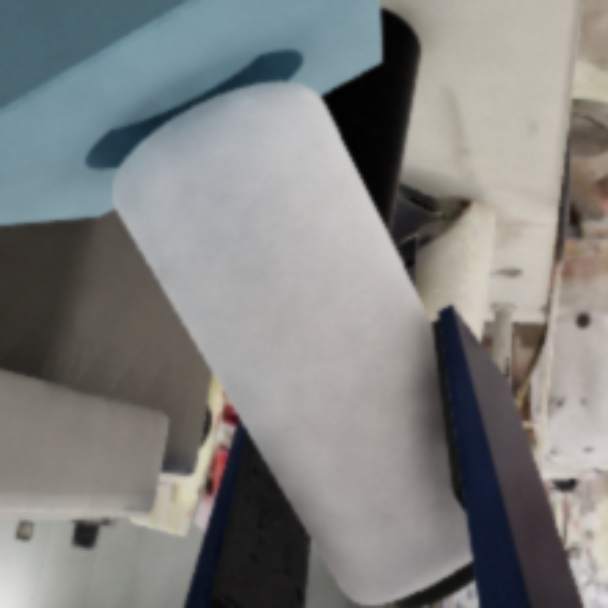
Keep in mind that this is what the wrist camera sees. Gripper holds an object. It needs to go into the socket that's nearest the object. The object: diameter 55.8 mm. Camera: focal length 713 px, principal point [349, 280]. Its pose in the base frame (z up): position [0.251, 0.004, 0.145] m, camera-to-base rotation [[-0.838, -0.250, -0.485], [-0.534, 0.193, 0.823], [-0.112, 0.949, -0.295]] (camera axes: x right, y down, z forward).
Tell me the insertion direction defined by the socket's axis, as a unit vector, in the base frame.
[0.65, 0.01, -0.76]
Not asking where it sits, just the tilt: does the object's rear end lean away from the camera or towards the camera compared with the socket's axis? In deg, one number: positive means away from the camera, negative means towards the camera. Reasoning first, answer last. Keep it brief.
If it were straight, the object would be seen about 80° from end-on
It's seen about 68° from end-on
Its rear end leans 80 - 68 = 12° towards the camera, so its leading end points away from the camera
Answer: -12
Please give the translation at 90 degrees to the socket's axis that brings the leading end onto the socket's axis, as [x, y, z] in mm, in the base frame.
[0.2, -0.2, 0.1]
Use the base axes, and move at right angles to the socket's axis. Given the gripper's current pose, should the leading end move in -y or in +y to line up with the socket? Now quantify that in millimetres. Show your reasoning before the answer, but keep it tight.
Move right ≈ -0.1 mm, along [-0.66, -0.50, -0.57]
Move away from the camera ≈ -0.2 mm, along [-0.38, 0.87, -0.32]
y: -0.1 × -0.5 + -0.2 × 0.87 = -0.1 mm
Answer: 0.1 mm -y
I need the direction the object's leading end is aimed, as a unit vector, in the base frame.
[0.55, 0.20, -0.81]
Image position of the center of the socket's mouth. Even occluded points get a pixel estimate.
[197, 112]
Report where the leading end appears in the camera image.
[215, 144]
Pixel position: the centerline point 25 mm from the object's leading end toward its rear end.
[262, 232]
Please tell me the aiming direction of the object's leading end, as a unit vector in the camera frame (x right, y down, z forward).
[-0.48, -0.87, 0.13]
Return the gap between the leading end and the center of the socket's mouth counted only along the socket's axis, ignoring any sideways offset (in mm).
8.4
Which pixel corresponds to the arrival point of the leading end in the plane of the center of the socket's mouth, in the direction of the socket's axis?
[198, 112]
